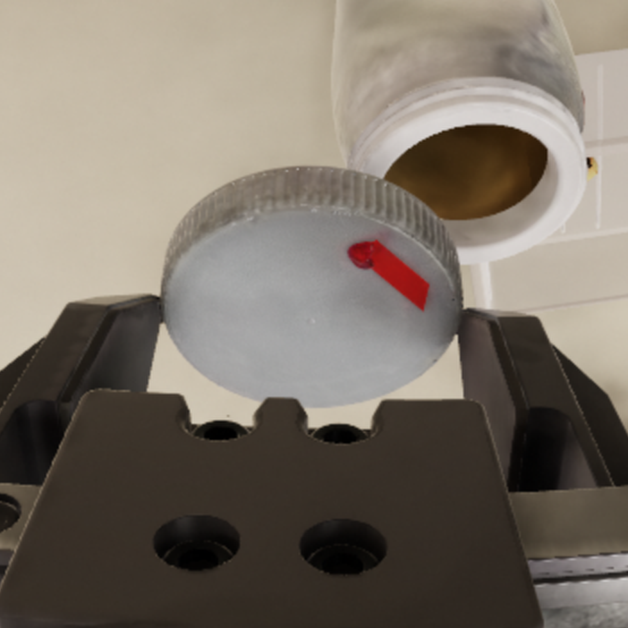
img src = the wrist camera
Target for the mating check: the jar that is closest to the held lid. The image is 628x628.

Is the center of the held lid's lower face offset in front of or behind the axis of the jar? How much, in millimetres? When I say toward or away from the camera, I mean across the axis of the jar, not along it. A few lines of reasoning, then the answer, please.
Leading end at [311, 280], jar at [470, 192]
Gap along the axis ≈ 20.0 mm
Pushed straight on, it lands at [313, 196]
Its miss has a component of 6.3 px toward the viewer
Scale that way ≈ 3.73 px/mm
Offset = 6.3 / 3.73 = 1.7 mm
Final answer: in front, 1.7 mm
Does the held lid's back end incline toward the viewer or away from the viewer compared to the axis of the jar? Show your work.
If it were straight, the held lid would be seen about 51° from end-on
It's seen about 45° from end-on
Its back end leans 51 - 45 = 6° toward the viewer, so its leading end points away from the viewer
Final answer: toward
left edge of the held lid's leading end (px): [167, 288]
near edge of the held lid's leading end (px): [294, 163]
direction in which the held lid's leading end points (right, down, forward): [-0.05, -0.60, 0.80]
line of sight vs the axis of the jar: 46 deg
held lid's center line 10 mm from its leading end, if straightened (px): [311, 327]
